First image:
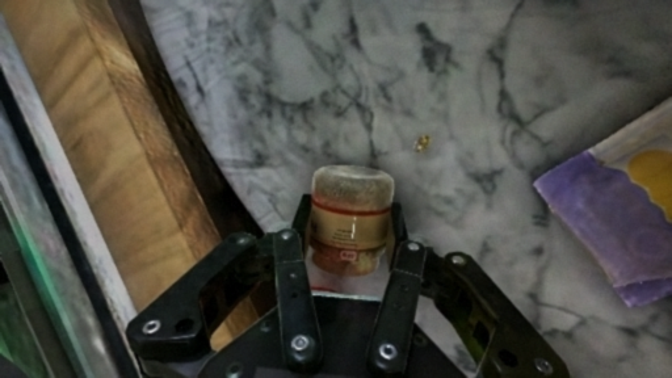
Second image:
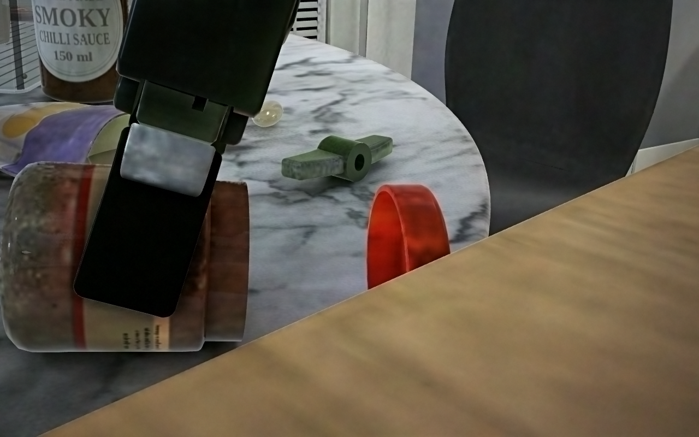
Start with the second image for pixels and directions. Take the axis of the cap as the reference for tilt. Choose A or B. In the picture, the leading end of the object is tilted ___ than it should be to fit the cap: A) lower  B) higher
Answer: A
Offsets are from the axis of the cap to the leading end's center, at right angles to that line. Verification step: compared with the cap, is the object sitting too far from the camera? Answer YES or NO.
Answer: YES
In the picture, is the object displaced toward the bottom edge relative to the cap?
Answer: No
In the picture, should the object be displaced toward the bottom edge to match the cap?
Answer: Yes
